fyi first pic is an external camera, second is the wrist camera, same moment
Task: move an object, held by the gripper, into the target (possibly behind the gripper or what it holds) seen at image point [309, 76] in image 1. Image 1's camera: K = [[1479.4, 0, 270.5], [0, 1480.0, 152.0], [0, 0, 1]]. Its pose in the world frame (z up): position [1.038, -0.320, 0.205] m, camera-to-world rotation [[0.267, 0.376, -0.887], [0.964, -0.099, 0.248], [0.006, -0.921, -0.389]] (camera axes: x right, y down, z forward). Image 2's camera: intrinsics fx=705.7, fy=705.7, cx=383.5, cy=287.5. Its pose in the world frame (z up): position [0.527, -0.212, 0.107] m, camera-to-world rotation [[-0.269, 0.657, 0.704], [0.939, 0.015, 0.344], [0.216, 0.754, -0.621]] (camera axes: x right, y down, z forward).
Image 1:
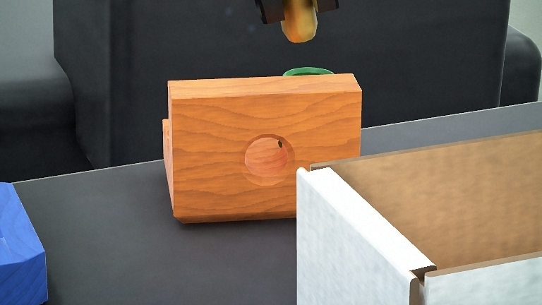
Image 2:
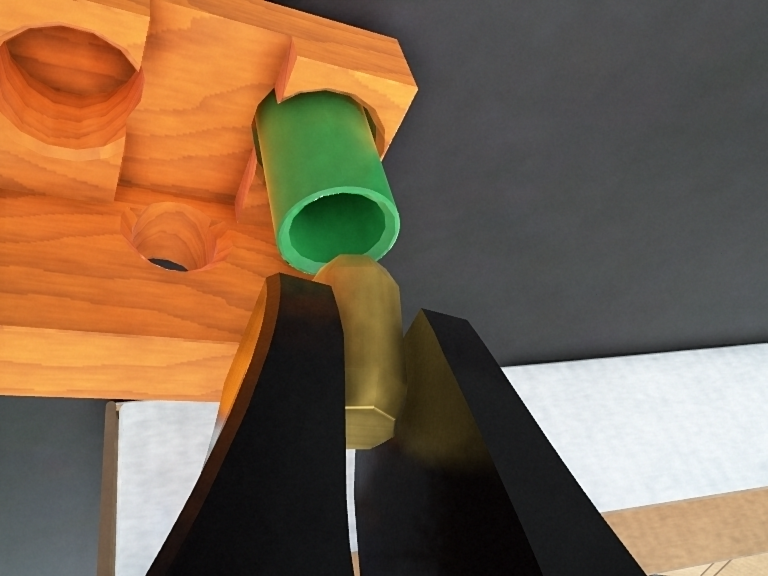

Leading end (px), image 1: (302, 38)
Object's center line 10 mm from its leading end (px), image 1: (296, 10)
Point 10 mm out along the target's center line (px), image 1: (309, 47)
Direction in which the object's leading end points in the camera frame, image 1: [0.18, 0.90, 0.40]
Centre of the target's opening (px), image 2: (339, 235)
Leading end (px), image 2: (352, 276)
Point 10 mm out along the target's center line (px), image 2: (352, 288)
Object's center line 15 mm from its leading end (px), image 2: (355, 369)
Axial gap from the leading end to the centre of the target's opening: 1.2 cm
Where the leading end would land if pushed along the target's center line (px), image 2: (336, 212)
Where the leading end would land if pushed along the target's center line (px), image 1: (301, 72)
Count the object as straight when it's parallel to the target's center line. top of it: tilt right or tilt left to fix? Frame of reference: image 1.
right
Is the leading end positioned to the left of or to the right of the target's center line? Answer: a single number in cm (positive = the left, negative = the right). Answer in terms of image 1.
+0.3
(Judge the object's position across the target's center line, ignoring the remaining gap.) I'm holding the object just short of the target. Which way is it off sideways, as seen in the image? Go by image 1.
Left.
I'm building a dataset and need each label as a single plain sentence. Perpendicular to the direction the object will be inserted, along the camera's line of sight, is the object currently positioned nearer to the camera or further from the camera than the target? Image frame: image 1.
It is positioned further from the camera.
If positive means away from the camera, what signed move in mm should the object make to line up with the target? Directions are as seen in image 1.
-4 mm
